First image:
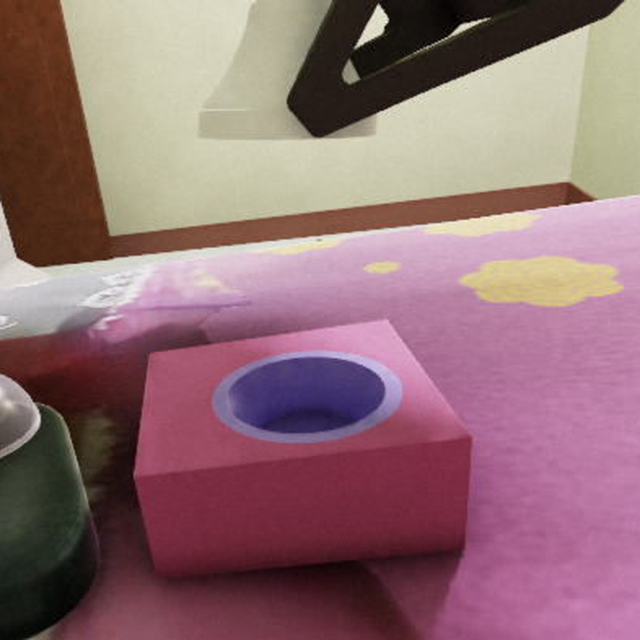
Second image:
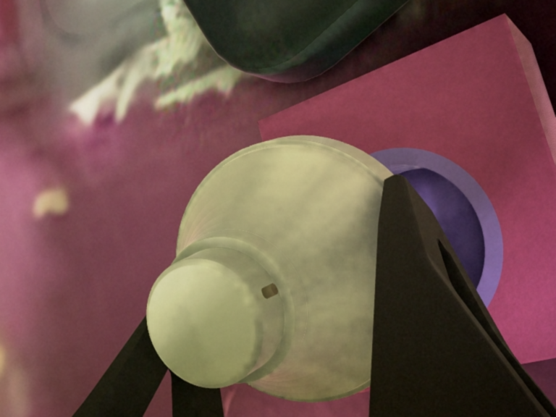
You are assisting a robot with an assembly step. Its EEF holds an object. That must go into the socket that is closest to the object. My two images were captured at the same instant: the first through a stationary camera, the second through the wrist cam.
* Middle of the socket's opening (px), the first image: (303, 391)
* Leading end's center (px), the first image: (284, 135)
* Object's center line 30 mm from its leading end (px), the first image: (290, 34)
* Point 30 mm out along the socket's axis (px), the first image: (298, 320)
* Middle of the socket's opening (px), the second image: (398, 248)
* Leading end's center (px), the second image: (304, 265)
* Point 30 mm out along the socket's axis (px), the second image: (366, 254)
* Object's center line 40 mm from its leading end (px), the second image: (221, 313)
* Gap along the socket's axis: 93.0 mm
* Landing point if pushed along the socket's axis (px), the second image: (430, 244)
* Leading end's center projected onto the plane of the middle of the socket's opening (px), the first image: (303, 377)

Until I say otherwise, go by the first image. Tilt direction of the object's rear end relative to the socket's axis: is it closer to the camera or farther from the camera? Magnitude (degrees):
Farther, 5°

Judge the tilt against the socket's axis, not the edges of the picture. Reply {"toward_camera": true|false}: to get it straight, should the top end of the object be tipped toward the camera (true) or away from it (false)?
{"toward_camera": true}

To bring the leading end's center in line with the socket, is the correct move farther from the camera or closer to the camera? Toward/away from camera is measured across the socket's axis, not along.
Closer
